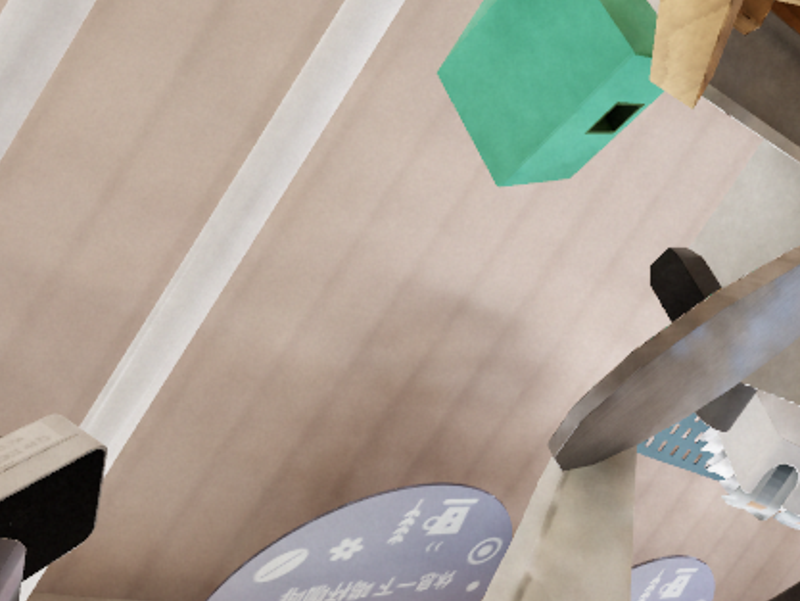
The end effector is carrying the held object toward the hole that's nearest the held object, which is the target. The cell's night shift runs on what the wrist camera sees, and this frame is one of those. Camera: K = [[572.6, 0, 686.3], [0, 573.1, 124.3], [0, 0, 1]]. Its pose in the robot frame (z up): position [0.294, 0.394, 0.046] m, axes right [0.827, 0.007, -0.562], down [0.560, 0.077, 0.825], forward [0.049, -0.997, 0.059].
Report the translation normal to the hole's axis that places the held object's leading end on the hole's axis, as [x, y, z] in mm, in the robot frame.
[2.7, -1.0, -6.0]
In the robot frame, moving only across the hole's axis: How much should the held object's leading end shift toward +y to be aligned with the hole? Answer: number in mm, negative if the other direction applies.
-1
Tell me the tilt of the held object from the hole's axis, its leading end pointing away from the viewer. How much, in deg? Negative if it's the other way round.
13
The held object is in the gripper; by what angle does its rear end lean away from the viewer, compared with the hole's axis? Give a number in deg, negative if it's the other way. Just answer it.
-13
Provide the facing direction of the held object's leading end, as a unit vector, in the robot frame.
[-0.79, -0.55, -0.26]
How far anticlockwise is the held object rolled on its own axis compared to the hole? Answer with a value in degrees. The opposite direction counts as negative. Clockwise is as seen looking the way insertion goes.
-3
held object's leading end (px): [667, 256]
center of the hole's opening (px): [615, 118]
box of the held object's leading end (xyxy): [645, 244, 689, 267]
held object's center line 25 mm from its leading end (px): [727, 354]
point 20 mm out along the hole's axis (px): [657, 184]
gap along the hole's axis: 35 mm
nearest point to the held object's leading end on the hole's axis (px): [692, 240]
